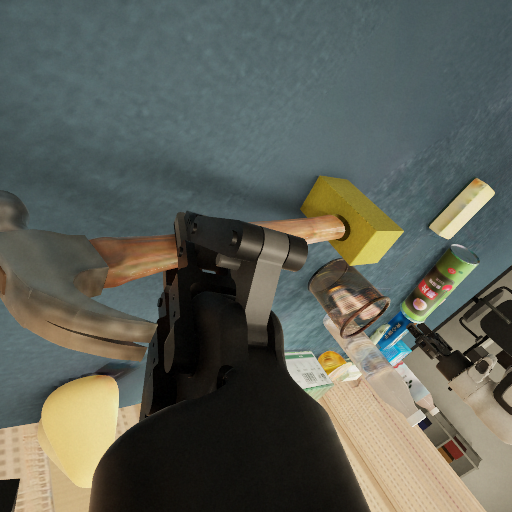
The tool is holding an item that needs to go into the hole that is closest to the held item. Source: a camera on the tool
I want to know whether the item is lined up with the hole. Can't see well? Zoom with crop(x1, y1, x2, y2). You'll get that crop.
crop(230, 160, 360, 290)
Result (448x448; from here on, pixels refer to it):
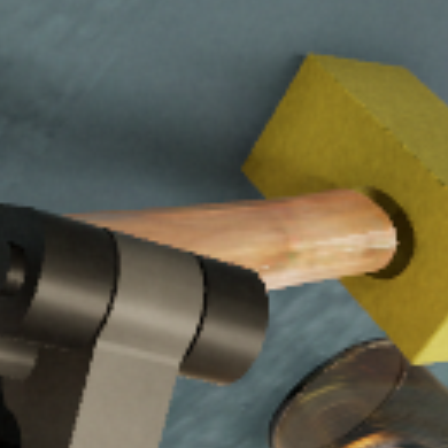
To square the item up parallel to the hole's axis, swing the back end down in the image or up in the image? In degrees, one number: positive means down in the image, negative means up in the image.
-4
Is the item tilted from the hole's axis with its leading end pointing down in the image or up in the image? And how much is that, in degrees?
up, 4°
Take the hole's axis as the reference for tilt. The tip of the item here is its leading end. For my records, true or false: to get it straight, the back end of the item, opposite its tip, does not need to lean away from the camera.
False
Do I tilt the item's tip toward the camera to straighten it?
Yes.
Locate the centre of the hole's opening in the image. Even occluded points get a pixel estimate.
[373, 232]
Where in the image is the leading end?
[356, 229]
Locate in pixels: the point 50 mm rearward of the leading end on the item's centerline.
[276, 242]
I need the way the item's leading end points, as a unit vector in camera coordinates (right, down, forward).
[0.62, -0.14, 0.77]
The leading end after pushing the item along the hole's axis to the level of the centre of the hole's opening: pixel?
[371, 229]
